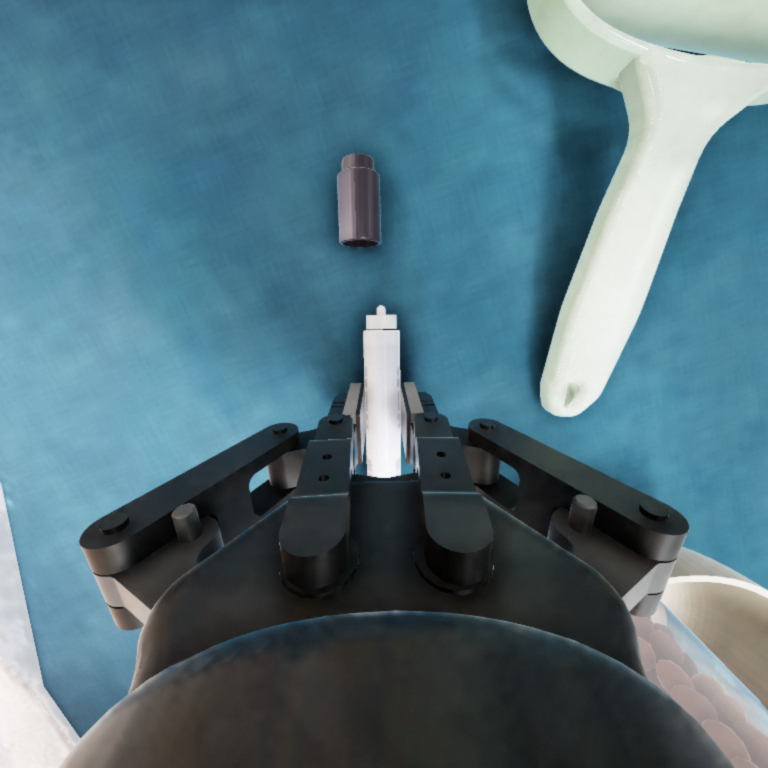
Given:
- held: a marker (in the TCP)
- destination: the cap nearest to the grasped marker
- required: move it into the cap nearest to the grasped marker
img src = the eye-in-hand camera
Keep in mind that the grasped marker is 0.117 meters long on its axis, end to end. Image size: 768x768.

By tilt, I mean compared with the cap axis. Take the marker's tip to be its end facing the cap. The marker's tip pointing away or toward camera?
away
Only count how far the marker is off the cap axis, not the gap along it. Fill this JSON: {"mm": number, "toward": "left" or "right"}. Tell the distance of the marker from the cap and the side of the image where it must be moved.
{"mm": 8.3, "toward": "left"}
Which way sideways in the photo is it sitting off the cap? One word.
right
